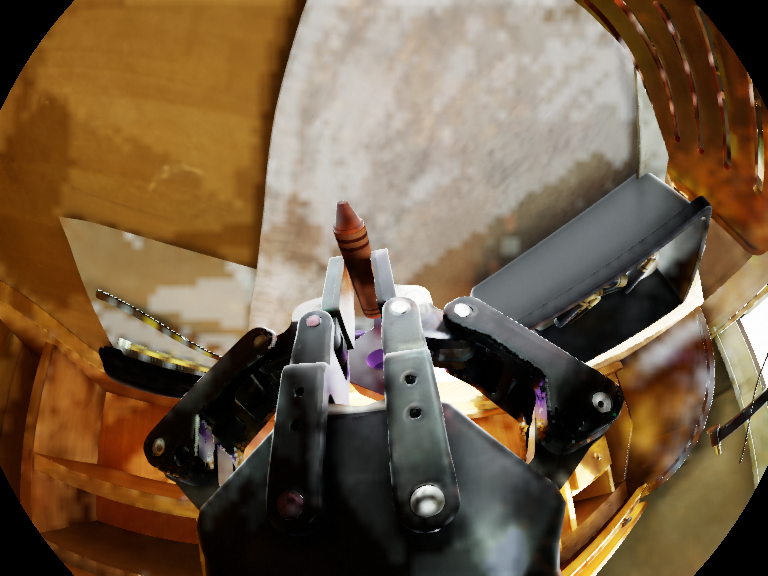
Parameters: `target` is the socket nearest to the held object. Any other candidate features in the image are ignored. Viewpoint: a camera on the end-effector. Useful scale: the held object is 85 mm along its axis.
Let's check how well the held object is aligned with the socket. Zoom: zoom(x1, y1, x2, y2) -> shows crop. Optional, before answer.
zoom(310, 240, 470, 400)
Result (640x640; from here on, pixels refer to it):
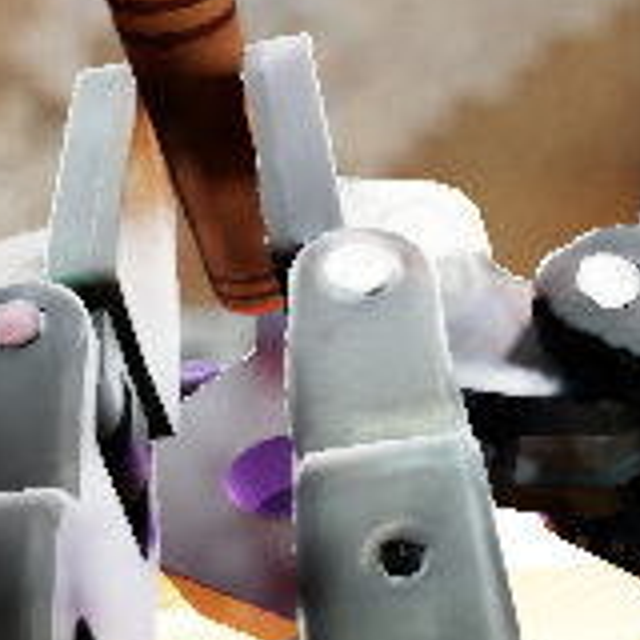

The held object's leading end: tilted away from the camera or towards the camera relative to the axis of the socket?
Away

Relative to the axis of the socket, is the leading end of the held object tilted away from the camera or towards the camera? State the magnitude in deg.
4° away

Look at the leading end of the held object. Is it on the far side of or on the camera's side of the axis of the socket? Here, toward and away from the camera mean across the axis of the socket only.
Far side

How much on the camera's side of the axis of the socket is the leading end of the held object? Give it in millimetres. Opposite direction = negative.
-25.8
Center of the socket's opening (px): [288, 473]
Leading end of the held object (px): [259, 294]
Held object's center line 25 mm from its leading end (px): [232, 205]
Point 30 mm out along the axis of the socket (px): [252, 379]
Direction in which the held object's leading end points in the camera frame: [0.11, 0.53, 0.84]
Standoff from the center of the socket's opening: 5.3 mm
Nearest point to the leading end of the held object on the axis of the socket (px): [283, 459]
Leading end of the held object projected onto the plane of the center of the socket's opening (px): [265, 312]
